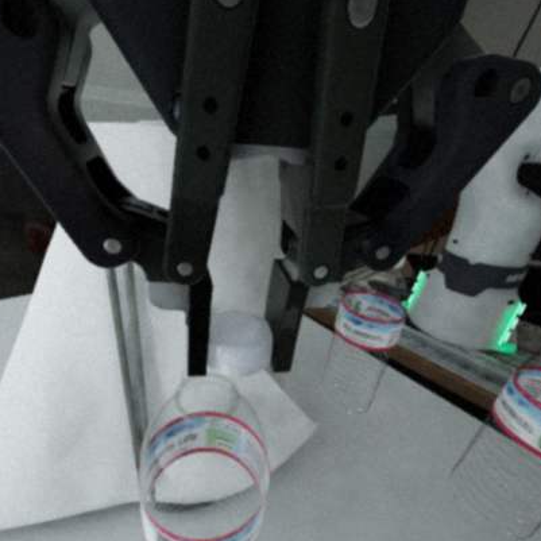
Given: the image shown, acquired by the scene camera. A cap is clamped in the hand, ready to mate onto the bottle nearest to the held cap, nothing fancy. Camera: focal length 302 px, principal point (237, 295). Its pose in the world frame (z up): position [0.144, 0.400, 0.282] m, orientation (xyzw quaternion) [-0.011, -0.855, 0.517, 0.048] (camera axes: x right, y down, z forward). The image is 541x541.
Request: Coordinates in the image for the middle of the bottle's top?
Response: (208, 376)
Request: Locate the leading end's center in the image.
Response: (235, 352)
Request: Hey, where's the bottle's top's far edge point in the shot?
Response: (210, 358)
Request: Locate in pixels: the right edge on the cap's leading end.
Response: (271, 354)
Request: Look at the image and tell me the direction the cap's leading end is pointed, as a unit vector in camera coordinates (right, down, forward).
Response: [-0.07, 0.88, 0.48]
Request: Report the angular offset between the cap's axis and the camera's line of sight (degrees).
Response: 51°
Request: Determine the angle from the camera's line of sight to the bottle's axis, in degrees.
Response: 47°
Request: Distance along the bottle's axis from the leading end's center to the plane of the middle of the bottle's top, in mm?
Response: 12 mm
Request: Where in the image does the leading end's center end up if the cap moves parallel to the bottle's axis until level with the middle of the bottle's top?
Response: (233, 374)
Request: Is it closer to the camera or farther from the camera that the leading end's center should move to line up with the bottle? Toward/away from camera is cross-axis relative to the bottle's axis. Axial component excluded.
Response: closer
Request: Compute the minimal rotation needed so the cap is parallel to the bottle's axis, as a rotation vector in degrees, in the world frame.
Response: [1, 0, 0]
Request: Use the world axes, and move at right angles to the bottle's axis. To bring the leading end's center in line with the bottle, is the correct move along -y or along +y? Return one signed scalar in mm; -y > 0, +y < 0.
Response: -1
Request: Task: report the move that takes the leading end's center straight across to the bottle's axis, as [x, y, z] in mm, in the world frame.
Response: [10.6, 1.2, 0.0]
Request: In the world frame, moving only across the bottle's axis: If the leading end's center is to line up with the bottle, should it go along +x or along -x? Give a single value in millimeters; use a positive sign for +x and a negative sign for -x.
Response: 11
